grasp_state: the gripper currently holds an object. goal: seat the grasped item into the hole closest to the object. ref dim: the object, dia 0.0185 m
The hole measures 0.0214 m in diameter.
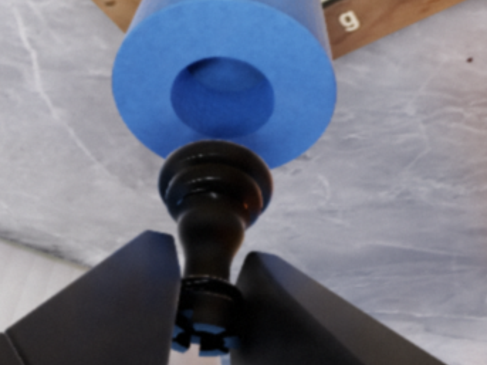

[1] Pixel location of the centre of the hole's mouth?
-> [222, 100]

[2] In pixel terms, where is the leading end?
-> [216, 179]

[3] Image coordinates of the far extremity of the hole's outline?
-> [217, 138]

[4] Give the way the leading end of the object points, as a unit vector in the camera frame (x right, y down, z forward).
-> [0.07, -0.73, 0.68]

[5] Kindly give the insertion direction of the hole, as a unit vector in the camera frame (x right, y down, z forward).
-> [0.08, -0.76, 0.65]

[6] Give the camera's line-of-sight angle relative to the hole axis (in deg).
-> 39°

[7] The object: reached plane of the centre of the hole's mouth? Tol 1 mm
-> No

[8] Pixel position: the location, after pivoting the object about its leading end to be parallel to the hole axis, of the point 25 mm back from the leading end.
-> [199, 321]

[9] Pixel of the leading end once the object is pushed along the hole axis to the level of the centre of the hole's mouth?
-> [227, 88]

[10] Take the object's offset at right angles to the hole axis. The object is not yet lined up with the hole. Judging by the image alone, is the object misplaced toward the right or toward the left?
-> Toward the right

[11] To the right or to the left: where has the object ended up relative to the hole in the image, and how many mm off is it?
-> To the right, 0.6 mm

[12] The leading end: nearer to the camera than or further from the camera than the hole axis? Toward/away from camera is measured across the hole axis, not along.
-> Nearer

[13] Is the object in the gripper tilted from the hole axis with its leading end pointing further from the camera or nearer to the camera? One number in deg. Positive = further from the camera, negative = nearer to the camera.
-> 3

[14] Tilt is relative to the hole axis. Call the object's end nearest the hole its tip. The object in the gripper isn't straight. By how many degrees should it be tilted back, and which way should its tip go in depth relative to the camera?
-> 3°, tip toward the camera

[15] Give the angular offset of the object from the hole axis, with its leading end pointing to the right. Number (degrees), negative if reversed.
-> -1
